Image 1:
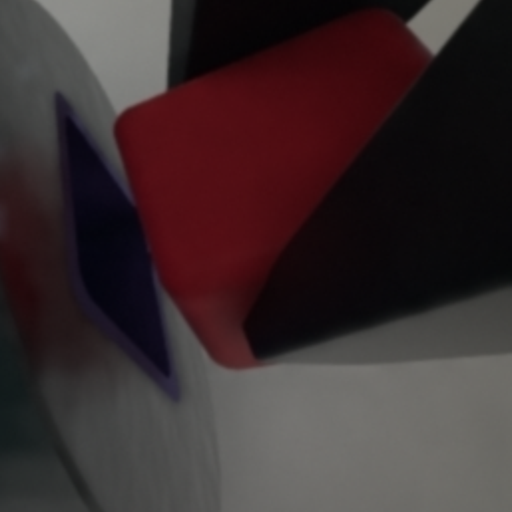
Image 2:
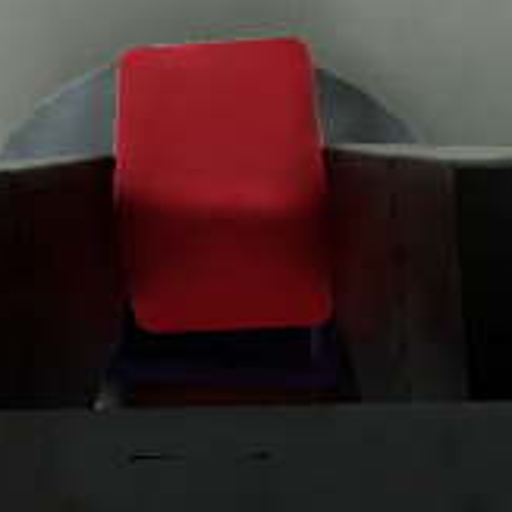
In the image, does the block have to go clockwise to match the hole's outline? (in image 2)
Yes.
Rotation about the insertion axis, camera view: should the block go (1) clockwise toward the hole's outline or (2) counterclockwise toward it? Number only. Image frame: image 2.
1
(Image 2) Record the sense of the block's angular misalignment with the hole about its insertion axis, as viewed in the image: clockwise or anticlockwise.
anticlockwise
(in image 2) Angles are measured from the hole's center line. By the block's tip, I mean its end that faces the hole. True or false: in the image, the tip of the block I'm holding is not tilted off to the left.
True
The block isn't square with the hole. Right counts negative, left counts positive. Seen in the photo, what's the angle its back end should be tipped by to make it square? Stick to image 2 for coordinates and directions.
-4.8°
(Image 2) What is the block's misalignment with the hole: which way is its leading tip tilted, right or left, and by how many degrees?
Right, 4.8 degrees
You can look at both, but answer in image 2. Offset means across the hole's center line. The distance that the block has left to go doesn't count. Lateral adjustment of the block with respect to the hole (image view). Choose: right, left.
Left
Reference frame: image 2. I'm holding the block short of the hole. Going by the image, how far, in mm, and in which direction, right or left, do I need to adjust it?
1.8 mm, left
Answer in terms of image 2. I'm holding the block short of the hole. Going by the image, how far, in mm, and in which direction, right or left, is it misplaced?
1.8 mm, right
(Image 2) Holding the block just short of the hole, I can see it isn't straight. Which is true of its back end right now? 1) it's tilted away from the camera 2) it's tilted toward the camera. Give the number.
1
